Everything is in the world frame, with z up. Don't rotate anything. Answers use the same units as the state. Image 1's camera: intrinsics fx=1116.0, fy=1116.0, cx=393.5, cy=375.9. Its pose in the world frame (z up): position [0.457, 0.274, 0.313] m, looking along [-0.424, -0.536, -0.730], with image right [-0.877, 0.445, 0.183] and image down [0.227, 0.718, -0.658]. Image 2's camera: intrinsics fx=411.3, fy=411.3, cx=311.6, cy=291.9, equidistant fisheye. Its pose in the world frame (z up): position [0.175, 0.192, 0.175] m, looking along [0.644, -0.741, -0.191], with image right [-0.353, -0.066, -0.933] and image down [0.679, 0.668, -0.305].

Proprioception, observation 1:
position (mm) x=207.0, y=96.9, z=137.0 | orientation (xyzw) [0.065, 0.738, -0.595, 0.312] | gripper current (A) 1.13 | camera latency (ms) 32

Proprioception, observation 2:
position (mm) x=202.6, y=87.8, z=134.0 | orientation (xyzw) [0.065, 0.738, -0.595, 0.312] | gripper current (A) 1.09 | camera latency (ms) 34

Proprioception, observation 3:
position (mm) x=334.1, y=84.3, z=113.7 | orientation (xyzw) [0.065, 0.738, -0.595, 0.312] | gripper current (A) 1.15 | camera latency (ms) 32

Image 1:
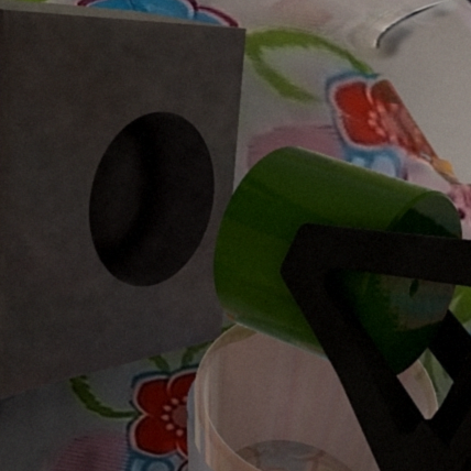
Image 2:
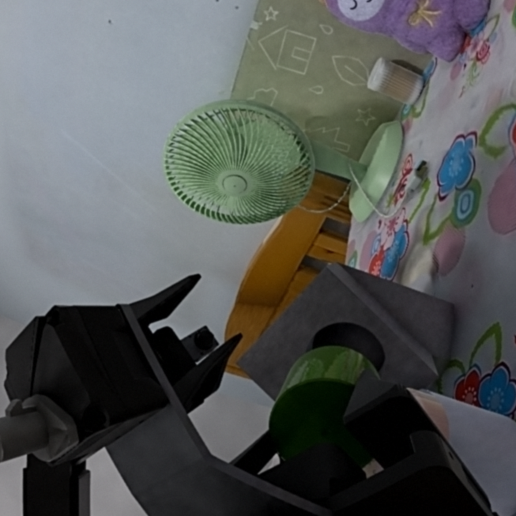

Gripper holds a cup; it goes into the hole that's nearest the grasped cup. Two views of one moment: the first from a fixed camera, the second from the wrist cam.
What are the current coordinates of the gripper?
x=334.1, y=84.3, z=113.7

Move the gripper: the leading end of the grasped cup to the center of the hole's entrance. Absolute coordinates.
x=354.4, y=44.2, z=98.6

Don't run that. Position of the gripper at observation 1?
x=207.0, y=96.9, z=137.0

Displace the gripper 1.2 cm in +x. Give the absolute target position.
x=346.1, y=84.3, z=113.7
